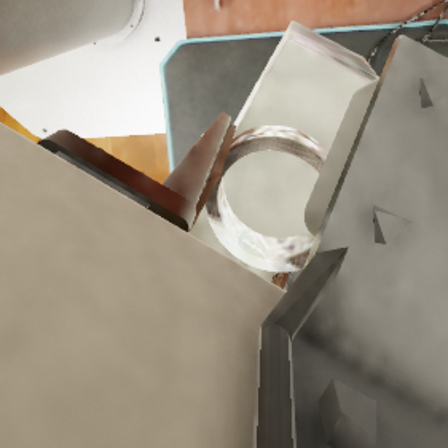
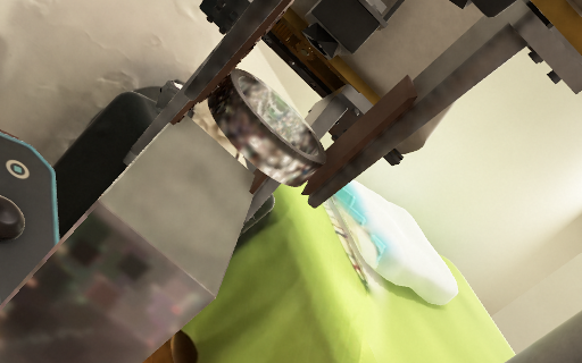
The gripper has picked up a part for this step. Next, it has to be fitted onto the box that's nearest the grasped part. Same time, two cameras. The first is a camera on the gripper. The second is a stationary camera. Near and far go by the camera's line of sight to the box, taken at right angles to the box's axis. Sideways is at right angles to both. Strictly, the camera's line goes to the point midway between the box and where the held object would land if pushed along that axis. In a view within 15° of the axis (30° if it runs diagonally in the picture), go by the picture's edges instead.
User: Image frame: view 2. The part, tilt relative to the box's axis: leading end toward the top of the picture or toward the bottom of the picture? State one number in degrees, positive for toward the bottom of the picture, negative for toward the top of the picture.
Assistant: 1

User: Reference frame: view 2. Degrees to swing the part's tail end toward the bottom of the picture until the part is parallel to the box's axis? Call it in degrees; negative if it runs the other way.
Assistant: 1

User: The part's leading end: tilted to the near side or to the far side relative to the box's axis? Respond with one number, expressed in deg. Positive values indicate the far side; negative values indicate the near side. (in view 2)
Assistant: -1

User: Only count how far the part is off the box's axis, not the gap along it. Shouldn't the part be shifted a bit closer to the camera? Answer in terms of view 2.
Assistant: No

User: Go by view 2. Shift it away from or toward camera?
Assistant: Away
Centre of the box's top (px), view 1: (280, 165)
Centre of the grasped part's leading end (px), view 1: (275, 187)
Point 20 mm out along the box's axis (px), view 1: (276, 189)
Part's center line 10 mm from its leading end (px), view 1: (273, 203)
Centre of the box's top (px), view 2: (197, 186)
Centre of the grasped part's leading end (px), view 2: (256, 139)
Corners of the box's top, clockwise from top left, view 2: (182, 107), (260, 179), (219, 299), (97, 197)
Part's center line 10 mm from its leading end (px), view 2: (276, 119)
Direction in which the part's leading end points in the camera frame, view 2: [-0.68, 0.66, 0.31]
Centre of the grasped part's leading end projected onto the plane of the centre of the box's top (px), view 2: (198, 196)
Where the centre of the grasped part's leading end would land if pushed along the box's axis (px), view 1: (281, 151)
